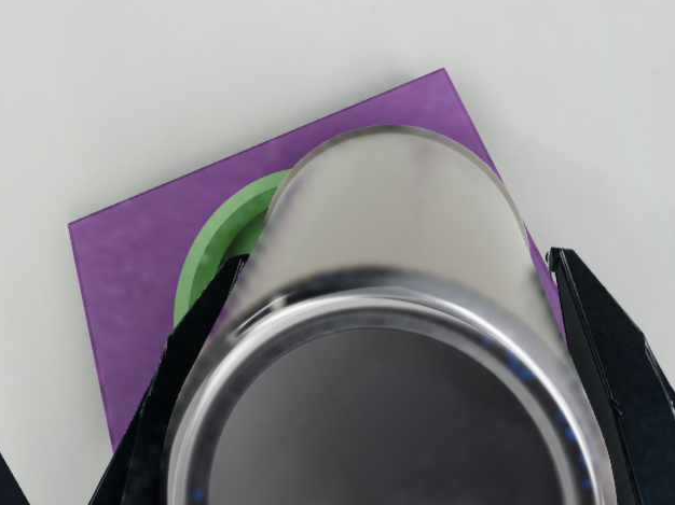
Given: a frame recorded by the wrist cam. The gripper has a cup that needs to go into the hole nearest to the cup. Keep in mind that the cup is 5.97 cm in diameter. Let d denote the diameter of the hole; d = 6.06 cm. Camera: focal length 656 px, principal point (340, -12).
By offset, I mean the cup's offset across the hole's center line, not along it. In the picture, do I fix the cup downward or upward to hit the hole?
Fix it downward in the picture.

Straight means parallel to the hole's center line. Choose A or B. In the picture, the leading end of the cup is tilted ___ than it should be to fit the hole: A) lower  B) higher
B

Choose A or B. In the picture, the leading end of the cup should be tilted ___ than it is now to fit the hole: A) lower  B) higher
A

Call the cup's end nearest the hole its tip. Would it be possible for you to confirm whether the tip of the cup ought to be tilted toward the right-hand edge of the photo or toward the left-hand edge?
It ought to be tilted toward the left-hand edge.

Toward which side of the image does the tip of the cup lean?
Right

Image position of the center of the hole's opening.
(307, 304)

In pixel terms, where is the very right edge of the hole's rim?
(429, 304)

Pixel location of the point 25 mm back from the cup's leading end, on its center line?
(390, 306)

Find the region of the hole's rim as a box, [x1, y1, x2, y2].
[188, 181, 429, 449]

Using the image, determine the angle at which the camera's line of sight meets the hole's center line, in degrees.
6

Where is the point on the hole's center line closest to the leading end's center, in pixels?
(296, 302)

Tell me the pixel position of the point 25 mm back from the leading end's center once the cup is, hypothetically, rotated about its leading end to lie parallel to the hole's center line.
(393, 250)

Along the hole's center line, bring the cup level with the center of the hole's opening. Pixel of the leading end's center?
(391, 267)
